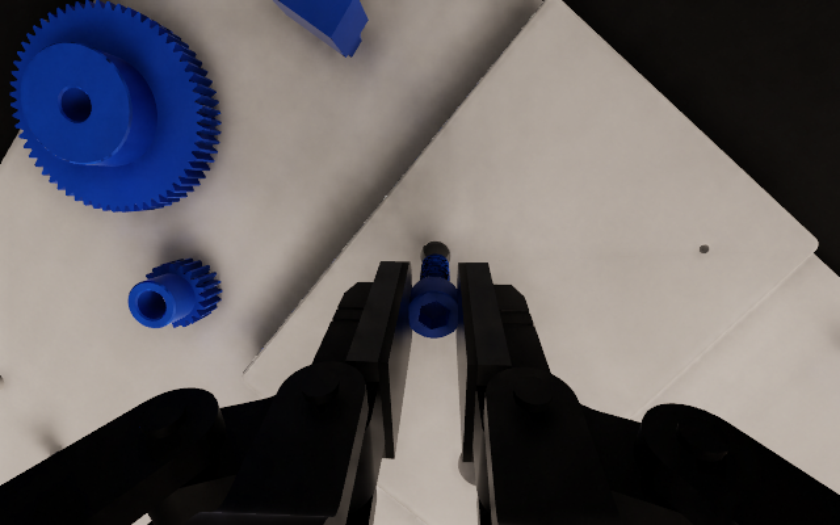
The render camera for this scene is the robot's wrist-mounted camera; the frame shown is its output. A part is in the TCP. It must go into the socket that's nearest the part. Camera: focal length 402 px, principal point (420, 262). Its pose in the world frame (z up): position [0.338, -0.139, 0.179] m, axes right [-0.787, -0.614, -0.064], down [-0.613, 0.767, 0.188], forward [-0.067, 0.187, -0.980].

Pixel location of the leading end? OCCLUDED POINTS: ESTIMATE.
(435, 266)

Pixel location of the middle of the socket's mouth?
(435, 255)

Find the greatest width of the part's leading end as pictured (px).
28

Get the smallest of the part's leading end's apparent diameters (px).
25

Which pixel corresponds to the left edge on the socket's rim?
(420, 255)

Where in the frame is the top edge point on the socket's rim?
(435, 241)

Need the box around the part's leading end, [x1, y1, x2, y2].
[421, 253, 449, 278]

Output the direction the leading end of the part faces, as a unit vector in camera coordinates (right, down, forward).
[0.05, -0.40, 0.92]

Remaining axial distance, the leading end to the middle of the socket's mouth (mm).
Hard to tell when looking along the axis: roughly 0 to 13 mm. A side view would settle it.

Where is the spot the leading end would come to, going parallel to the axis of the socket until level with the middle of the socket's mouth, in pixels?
(435, 262)

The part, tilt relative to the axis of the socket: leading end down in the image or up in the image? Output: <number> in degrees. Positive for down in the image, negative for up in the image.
-12.5

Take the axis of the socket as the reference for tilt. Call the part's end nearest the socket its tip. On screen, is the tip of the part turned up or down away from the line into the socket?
up

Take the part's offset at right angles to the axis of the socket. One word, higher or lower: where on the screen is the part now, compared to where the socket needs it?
lower

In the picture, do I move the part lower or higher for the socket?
Move it higher in the picture.

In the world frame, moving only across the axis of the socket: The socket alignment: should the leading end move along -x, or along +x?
+x

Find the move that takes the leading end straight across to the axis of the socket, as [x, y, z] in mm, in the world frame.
[1.4, -1.5, 0.0]

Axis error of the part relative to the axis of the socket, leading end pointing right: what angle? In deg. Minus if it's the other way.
-0.8

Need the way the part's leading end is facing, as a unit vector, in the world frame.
[0.14, -0.16, -0.98]
